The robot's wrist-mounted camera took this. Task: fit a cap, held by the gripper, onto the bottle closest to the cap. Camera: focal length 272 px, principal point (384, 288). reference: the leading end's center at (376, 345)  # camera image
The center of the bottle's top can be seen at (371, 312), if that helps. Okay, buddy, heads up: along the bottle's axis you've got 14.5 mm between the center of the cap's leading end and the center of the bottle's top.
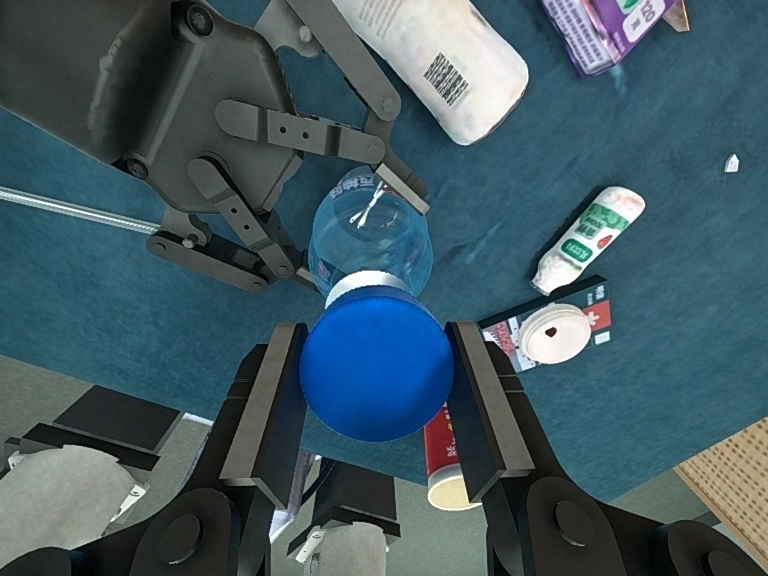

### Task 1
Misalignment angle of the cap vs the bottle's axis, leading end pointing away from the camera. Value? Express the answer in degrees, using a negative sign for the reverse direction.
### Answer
19
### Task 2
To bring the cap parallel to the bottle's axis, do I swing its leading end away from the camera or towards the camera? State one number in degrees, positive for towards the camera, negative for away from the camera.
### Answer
19
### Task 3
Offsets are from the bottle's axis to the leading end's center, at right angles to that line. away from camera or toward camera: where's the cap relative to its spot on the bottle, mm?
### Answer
away from camera, 3.4 mm
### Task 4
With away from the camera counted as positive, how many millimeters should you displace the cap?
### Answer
-3.4 mm
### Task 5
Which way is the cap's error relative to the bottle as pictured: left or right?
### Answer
Right
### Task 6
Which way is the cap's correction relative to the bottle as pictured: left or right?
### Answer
Left
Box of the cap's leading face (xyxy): [313, 284, 437, 402]
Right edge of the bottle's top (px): (417, 311)
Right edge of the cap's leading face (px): (438, 344)
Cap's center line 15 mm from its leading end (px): (377, 365)
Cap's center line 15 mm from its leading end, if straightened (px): (377, 381)
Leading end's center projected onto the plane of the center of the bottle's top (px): (375, 319)
